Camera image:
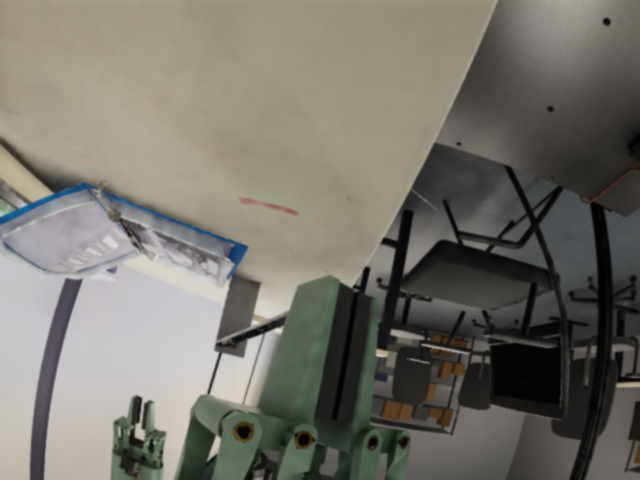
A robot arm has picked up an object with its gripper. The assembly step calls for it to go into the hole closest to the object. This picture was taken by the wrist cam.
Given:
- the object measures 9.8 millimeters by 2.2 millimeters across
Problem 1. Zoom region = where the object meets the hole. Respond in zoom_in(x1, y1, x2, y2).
zoom_in(160, 300, 260, 400)
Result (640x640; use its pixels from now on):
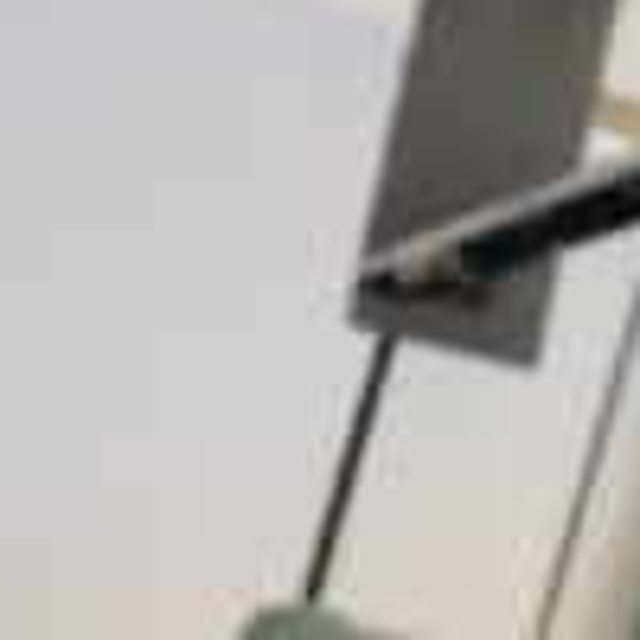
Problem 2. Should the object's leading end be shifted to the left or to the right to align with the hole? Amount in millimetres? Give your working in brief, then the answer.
Leading end at (380, 287), hole at (444, 289)
Gap along the axis ≈ 19.0 mm
Pushed straight in, it lands at (378, 272)
Its miss has a component of 66.5 px to the left
Scale that way ≈ 8.02 px/mm
Offset = 66.5 / 8.02 = 8.3 mm
So: 8.3 mm right
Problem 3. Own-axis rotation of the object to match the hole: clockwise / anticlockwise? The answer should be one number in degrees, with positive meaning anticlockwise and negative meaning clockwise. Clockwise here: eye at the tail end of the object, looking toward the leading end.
-1
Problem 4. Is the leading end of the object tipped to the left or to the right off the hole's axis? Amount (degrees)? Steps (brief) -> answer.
Leading end at (380, 287)
50 mm back along its center line: (584, 207)
If it were straight, that would be at (386, 340)
The difference has a component of 201.6 px to the right
At about 11.02 px/mm, that's 201.6 / 11.02 = 18.3 mm
Its tail end leans asin(18.3 / 50) = 21° that way, so its leading end points to the left
So: 21° left
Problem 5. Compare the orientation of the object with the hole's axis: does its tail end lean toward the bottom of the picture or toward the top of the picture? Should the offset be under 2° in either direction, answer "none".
up
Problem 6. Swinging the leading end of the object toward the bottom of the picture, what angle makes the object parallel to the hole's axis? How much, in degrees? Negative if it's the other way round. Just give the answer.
-14
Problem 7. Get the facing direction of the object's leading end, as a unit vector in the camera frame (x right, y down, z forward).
[-0.65, 0.43, 0.63]
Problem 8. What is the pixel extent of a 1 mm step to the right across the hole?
8.0
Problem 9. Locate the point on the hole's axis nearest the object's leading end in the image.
(452, 304)
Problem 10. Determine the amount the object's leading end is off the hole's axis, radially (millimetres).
8.5
